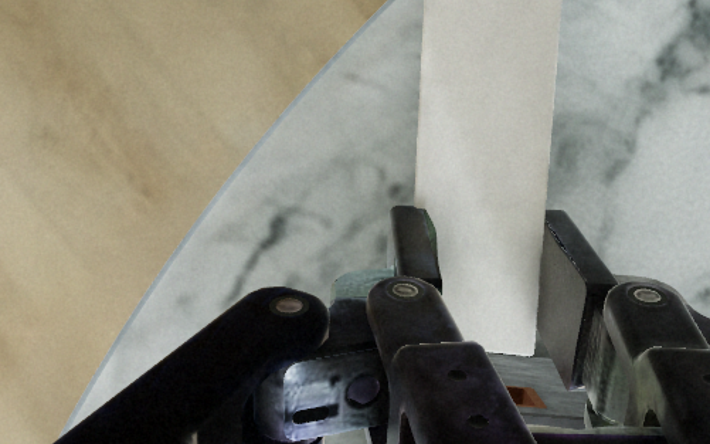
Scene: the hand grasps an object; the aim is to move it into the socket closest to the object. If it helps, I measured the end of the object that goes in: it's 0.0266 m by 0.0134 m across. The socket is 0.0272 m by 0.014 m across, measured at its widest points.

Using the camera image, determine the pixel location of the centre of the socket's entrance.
[469, 392]

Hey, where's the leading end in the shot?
[471, 341]

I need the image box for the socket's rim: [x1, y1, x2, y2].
[408, 379, 535, 406]

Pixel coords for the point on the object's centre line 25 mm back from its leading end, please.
[478, 228]

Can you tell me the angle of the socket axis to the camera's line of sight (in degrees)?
75

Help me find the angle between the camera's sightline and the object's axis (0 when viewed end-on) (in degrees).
72

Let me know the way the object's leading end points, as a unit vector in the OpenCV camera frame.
[-0.04, 0.98, 0.17]

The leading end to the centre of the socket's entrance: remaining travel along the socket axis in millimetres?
13.1 mm

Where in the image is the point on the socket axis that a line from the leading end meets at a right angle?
[474, 335]

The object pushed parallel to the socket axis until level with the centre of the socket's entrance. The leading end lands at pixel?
[466, 400]

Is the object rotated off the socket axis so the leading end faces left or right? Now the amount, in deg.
1° right

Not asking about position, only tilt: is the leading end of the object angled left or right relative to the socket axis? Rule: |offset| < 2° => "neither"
neither

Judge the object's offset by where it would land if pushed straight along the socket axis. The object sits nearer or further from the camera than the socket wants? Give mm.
Nearer, 7.0 mm.

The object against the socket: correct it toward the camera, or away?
away

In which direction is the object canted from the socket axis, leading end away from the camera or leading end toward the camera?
away

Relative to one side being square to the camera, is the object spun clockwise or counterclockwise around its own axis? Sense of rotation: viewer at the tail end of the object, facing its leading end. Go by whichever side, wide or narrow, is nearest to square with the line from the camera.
clockwise

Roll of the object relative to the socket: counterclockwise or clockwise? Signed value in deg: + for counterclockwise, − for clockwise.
-11

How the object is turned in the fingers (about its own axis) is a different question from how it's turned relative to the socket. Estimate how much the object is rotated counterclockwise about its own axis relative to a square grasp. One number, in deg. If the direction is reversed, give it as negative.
-15

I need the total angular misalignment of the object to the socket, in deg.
6
